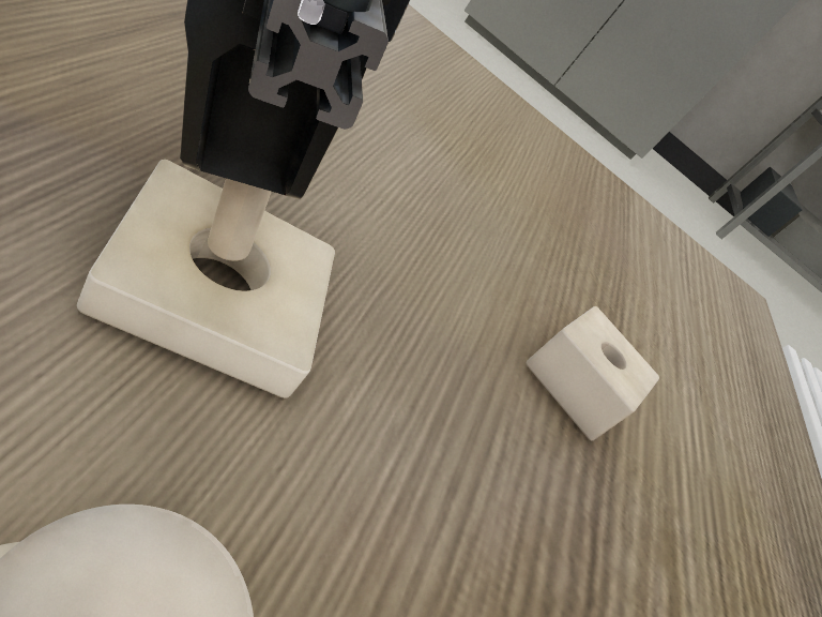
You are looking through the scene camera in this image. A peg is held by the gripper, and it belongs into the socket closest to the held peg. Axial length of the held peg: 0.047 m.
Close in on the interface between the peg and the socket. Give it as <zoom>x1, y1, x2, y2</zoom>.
<zoom>110, 150, 300, 340</zoom>
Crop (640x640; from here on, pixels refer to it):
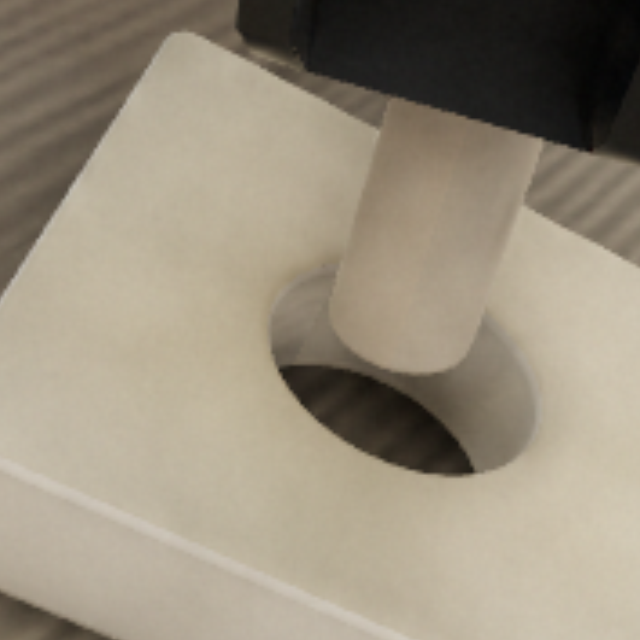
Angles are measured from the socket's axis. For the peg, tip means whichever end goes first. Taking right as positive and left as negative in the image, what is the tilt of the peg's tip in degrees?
8.0°
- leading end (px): [399, 330]
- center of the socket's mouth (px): [411, 363]
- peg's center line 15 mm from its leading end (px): [459, 145]
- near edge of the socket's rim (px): [364, 447]
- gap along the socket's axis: 2.0 mm
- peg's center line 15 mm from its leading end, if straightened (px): [494, 159]
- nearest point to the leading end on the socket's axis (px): [422, 343]
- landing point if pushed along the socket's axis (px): [387, 350]
